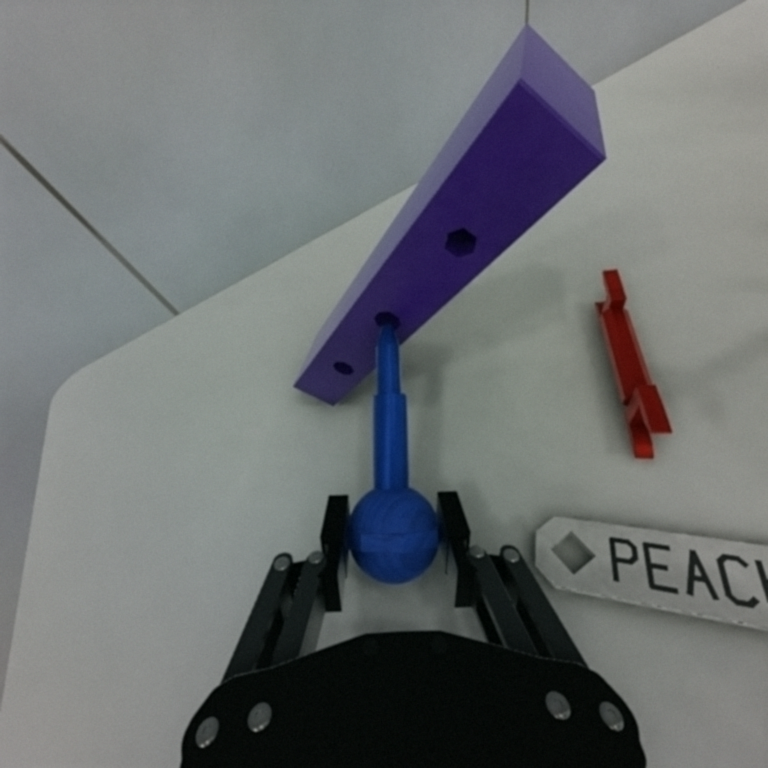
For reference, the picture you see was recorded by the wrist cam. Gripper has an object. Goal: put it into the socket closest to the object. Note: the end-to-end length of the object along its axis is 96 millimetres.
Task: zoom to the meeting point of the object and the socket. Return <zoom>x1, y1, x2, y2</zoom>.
<zoom>320, 290, 450, 420</zoom>
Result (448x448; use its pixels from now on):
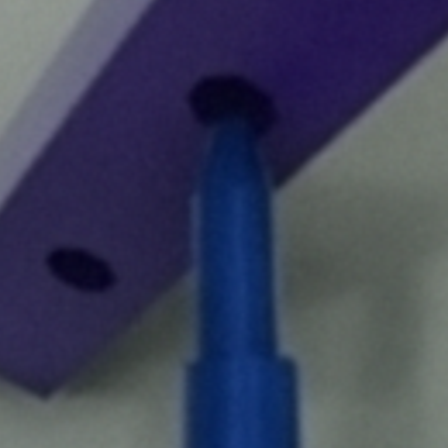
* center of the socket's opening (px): [232, 108]
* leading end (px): [232, 123]
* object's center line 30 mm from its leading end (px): [239, 375]
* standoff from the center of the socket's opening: 0.9 mm
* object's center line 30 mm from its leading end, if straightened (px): [164, 330]
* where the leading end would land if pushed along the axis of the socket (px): [233, 117]
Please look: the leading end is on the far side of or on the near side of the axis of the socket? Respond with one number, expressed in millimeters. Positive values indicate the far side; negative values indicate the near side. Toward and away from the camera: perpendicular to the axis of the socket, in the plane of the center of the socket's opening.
1.5
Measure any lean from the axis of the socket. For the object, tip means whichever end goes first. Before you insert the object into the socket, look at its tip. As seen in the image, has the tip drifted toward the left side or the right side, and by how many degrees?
The left side, 19 degrees
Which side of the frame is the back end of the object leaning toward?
Right
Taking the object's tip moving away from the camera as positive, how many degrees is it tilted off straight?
-21°
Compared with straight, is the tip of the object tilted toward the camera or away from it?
The tip is tilted 21° toward the camera.
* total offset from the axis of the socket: 1.6 mm
